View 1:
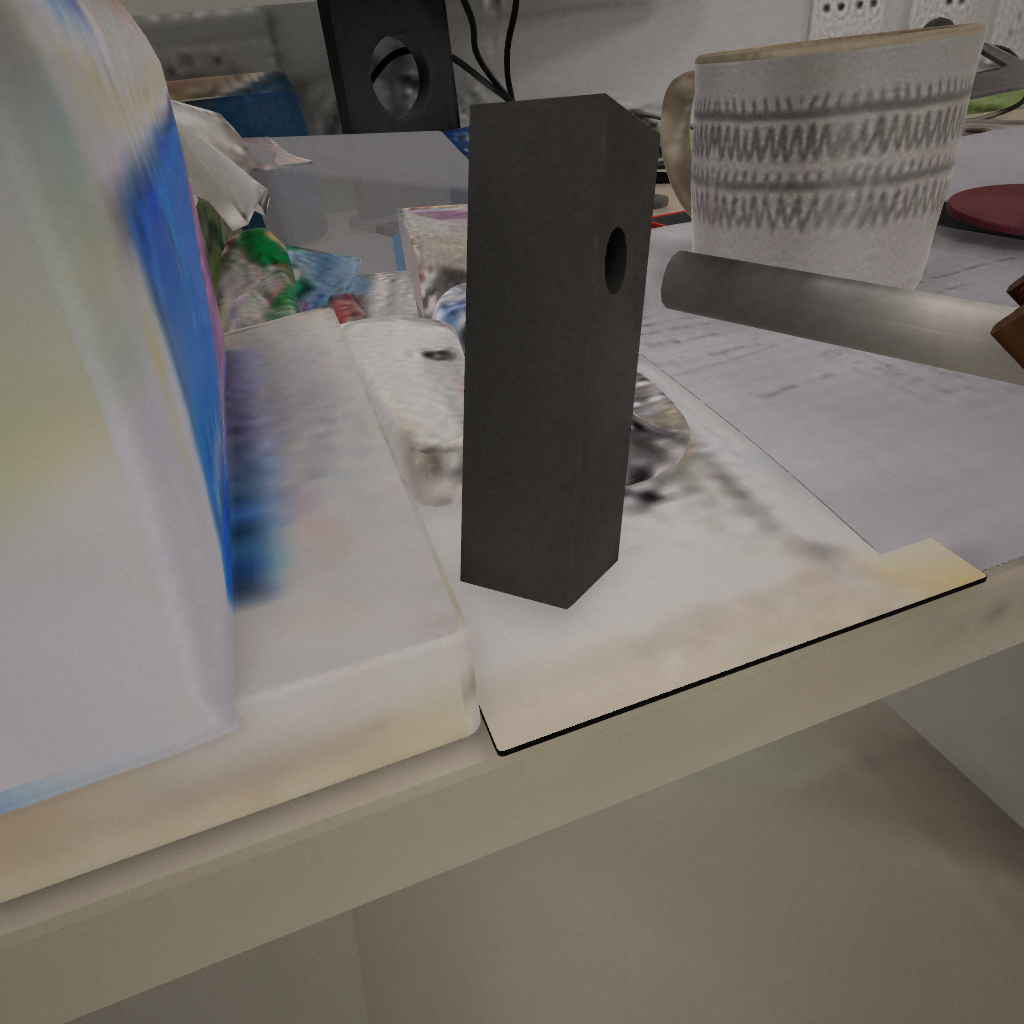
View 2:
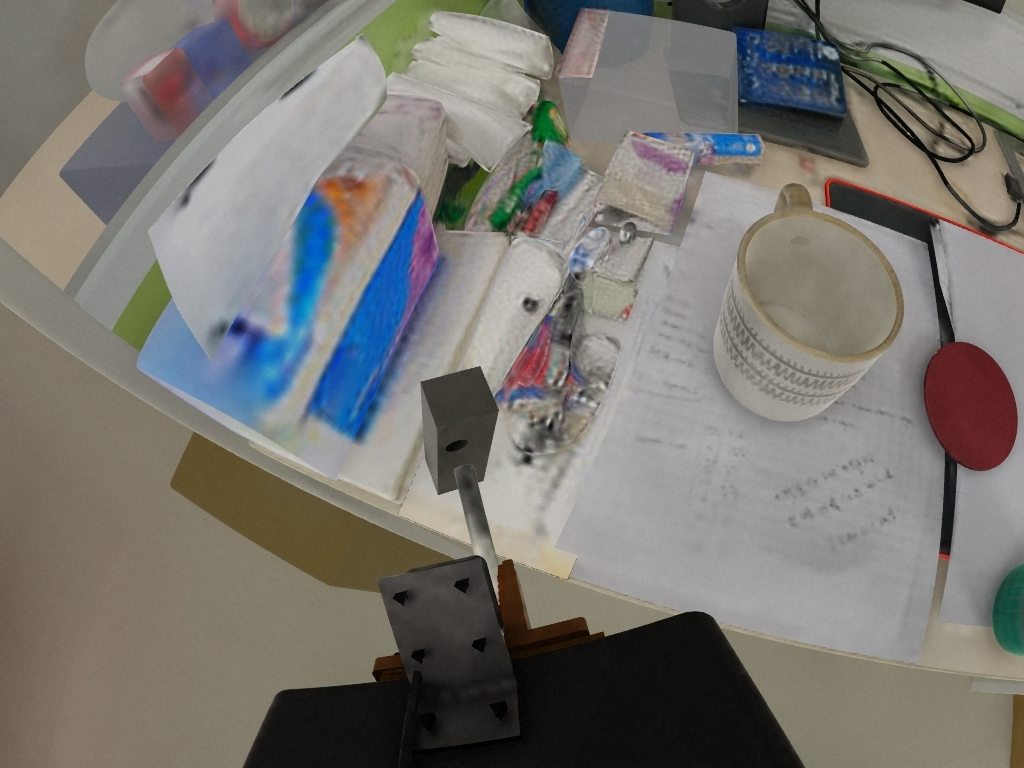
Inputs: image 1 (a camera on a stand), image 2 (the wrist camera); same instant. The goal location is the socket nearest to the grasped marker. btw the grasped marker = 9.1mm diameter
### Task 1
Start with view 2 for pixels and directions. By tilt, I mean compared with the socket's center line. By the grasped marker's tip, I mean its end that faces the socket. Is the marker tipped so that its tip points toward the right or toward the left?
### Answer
Its tip points toward the right.
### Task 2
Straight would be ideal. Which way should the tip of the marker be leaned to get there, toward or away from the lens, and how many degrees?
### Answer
Away from the lens, 7°
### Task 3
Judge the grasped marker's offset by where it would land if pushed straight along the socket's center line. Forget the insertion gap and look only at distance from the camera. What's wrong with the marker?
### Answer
Too far from the camera.
